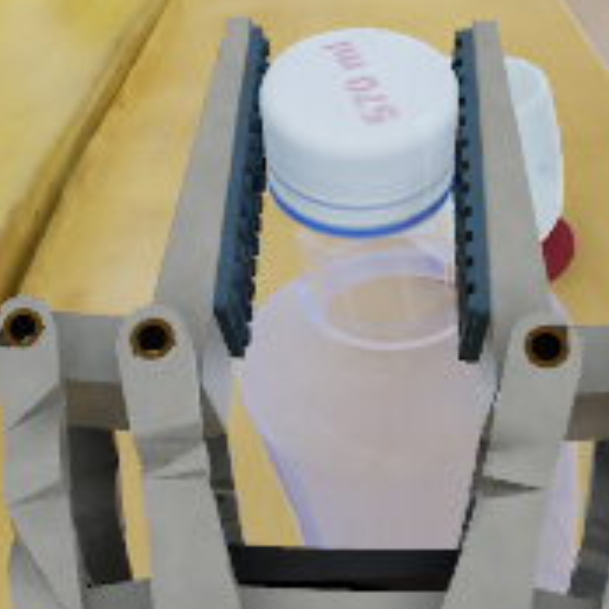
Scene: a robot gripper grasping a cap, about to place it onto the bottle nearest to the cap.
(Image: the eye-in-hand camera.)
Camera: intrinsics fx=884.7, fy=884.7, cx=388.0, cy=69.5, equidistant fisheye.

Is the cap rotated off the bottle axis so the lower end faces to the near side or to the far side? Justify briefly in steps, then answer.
If it were straight, the cap would be seen about 60° from end-on
It's seen about 47° from end-on
Its top leans 60 - 47 = 13° to the near side, so its lower end points to the far side
Answer: far side

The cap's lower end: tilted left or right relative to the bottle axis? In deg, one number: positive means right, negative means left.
-8

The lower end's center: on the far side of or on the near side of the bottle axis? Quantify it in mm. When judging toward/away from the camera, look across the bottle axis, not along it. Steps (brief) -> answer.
Lower end at [361, 172], bottle at [368, 209]
Gap along the axis ≈ 5.9 mm
Pushed straight on, it lands at [366, 199]
Its miss has a component of 10.5 px to the far side
Scale that way ≈ 2.93 px/mm
Offset = 10.5 / 2.93 = 3.6 mm
Answer: 3.6 mm to the far side

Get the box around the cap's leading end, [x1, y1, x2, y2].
[267, 112, 455, 242]

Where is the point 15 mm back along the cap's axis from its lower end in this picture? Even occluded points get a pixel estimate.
[359, 107]

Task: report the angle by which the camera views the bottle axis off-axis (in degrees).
58

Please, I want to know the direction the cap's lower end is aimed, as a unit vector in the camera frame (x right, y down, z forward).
[-0.01, 0.80, 0.60]

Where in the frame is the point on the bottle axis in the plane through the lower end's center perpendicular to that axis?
[362, 182]
